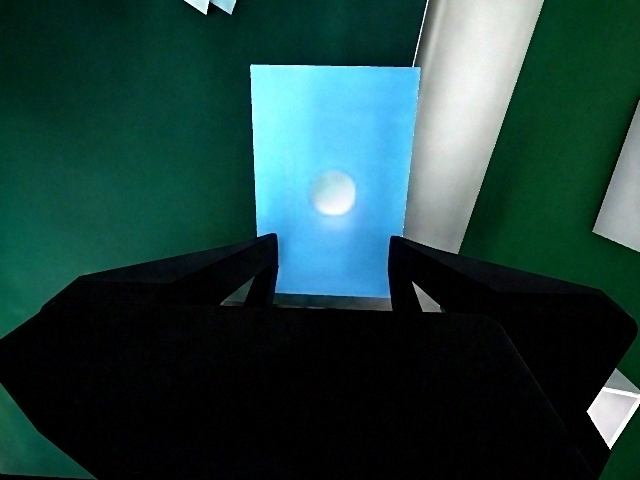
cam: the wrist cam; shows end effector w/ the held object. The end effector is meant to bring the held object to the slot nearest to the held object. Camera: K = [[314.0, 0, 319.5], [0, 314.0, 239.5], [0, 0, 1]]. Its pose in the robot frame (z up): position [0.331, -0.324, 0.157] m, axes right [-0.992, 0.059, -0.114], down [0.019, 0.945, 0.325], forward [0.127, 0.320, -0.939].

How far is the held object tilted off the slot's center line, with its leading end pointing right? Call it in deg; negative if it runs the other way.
-1
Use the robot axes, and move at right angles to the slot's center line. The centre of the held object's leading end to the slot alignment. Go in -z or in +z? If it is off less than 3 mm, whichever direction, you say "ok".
ok
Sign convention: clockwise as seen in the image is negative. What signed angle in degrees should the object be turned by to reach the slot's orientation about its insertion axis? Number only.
-4
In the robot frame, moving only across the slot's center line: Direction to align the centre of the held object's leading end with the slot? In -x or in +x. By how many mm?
+x, 18.2 mm
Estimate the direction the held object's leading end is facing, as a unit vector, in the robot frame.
[0.08, 1.00, 0.03]
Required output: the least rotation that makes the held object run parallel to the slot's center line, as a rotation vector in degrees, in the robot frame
[-1, 0, 1]
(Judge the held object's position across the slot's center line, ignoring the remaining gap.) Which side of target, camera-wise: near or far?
Near.
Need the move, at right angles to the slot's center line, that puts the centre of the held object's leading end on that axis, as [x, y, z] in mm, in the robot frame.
[18.2, -1.3, -2.2]
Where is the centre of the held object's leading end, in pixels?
x=327, y=294
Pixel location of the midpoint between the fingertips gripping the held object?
x=333, y=249
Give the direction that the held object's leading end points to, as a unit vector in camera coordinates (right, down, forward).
[-0.02, 0.95, 0.31]
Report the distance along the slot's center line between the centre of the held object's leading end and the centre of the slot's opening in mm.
8.7 mm
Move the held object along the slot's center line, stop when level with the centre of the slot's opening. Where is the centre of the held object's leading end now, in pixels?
x=326, y=312
